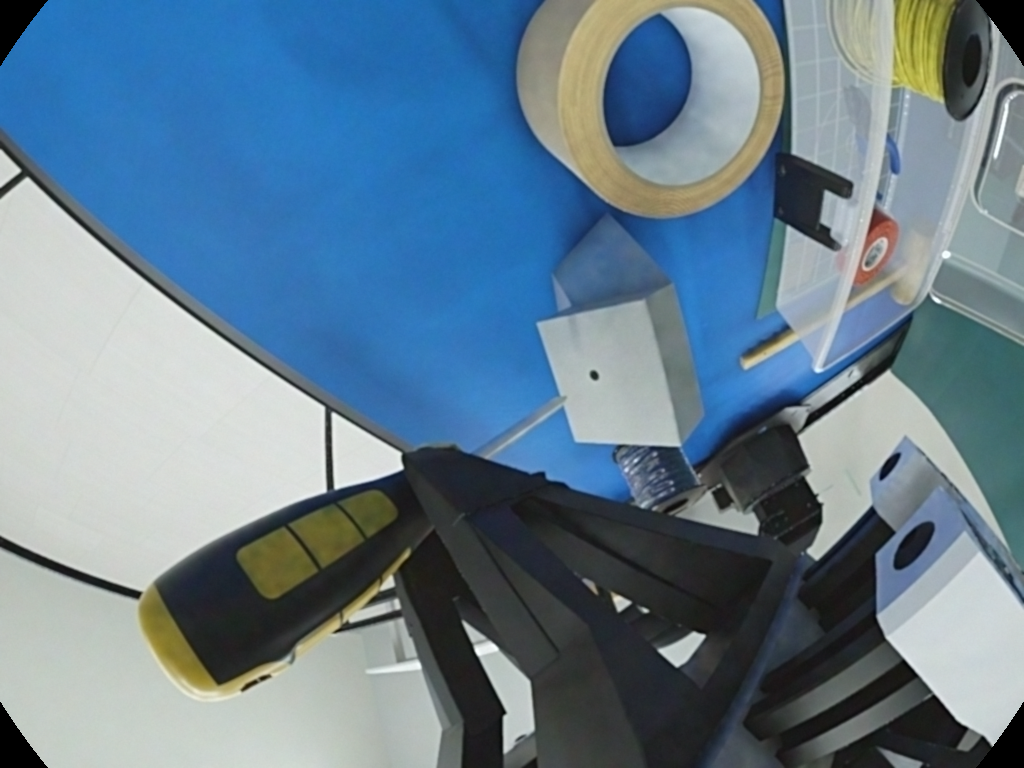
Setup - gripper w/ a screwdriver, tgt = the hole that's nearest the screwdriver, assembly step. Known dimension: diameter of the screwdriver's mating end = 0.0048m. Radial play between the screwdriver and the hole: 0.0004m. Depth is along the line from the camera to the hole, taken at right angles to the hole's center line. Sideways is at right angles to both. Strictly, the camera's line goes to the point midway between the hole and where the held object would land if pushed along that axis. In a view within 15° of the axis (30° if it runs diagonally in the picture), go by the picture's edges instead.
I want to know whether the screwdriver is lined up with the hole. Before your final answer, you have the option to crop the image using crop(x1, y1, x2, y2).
crop(510, 350, 610, 450)
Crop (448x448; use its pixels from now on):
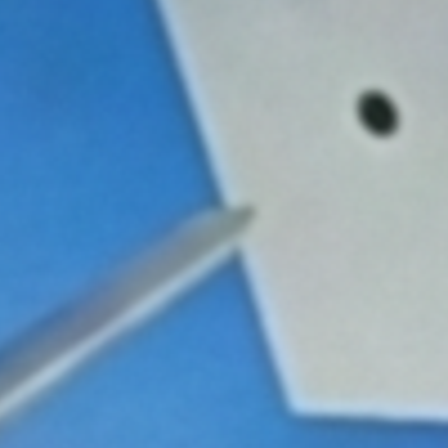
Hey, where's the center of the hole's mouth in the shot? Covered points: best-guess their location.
(377, 113)
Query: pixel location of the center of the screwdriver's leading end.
(251, 210)
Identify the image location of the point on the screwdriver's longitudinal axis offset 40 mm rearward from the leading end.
(50, 350)
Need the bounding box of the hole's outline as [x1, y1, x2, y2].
[354, 88, 400, 139]
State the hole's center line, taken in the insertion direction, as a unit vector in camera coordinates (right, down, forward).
[0.68, -0.39, 0.62]
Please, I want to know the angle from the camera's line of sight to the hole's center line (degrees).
41°
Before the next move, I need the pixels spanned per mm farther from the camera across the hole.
7.3
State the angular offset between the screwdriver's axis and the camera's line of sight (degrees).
28°
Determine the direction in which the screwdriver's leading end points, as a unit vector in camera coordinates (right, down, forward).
[0.50, -0.25, 0.83]
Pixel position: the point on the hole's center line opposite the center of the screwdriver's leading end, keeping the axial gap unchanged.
(262, 193)
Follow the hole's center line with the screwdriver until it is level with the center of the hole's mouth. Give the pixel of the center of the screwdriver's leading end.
(365, 130)
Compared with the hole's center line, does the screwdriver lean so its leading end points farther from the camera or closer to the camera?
farther
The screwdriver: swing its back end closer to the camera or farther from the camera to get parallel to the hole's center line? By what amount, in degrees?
farther, 18°
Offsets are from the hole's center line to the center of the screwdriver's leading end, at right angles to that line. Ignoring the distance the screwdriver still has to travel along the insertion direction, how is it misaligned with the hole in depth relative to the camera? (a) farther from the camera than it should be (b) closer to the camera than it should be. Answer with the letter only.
a
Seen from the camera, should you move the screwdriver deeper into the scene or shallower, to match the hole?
Shallower
